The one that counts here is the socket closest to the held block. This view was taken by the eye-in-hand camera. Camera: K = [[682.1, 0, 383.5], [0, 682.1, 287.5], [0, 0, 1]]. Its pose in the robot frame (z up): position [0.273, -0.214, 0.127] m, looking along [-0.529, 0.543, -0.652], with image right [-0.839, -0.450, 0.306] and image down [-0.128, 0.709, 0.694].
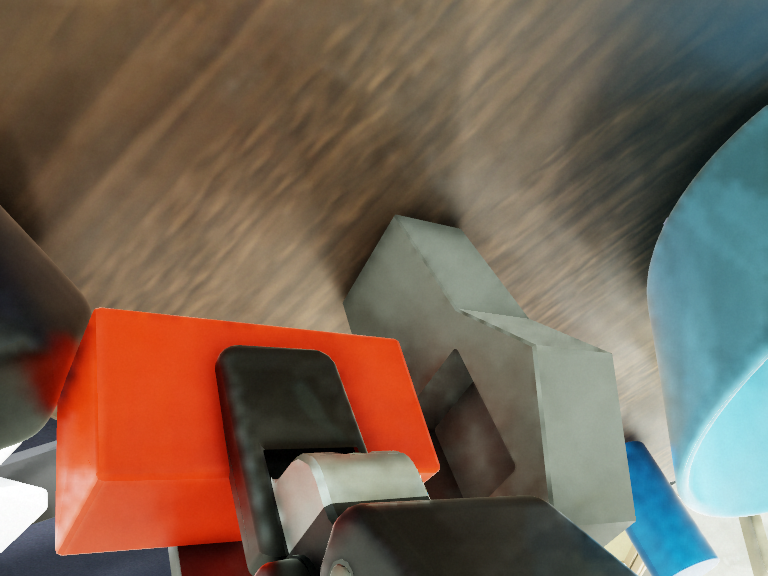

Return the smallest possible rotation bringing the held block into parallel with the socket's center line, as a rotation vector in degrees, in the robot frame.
[0, 1, 1]

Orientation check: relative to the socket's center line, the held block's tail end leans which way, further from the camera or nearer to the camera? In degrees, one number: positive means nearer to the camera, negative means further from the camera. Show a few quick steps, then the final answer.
Leading end at (383, 435)
50 mm back along its center line: (134, 432)
If it were straight, that would be at (132, 431)
The difference has a component of 1.8 px nearer to the camera
At about 1.46 px/mm, that's 1.8 / 1.46 = 1.2 mm
Its tail end leans asin(1.2 / 50) = 1° that way, so its leading end points further from the camera
Answer: 1

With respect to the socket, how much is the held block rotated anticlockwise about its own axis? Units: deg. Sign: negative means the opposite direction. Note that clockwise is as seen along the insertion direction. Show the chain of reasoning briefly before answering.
Across its leading end, its midline runs from (366, 374) to (403, 503)
Matched to the socket, that would run from (362, 379) to (408, 498)
So it's rolled about 7° clockwise
Answer: -7

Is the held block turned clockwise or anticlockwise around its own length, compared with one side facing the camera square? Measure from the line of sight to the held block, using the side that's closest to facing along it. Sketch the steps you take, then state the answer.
Across its leading end, its midline runs from (366, 374) to (403, 503)
Square to the camera, that would run from (384, 363) to (382, 509)
So it's rolled about 29° anticlockwise
Answer: Anticlockwise

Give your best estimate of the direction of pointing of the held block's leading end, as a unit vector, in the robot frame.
[-1.00, 0.02, -0.02]

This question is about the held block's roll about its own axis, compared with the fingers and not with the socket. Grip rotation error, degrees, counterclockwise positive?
-7°

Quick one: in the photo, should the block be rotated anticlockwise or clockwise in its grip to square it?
It should be rotated anticlockwise in its grip.

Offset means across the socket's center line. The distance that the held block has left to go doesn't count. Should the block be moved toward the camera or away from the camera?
toward the camera

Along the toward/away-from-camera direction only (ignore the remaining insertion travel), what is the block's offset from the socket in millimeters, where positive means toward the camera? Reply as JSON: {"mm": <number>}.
{"mm": -2.9}

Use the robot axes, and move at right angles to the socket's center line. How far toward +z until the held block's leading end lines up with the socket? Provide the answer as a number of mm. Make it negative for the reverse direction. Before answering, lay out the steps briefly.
Move toward the bottom of the picture ≈ 2.1 mm, along [0.00, 0.58, 0.82]
Move further from the camera ≈ -2.9 mm, along [0.00, 0.82, -0.58]
z: 2.1 × 0.82 + -2.9 × -0.58 = 3.4 mm
Answer: 3.4

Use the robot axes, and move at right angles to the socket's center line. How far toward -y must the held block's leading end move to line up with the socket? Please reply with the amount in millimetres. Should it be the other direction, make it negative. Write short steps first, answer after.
Move toward the bottom of the picture ≈ 2.1 mm, along [0.00, 0.58, 0.82]
Move further from the camera ≈ -2.9 mm, along [0.00, 0.82, -0.58]
y: 2.1 × 0.58 + -2.9 × 0.82 = -1.2 mm
Answer: 1.2
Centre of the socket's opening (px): (447, 445)
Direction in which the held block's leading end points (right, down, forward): [0.83, 0.13, 0.55]
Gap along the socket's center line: 14.4 mm
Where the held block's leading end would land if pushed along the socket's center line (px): (439, 436)
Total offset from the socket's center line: 3.6 mm
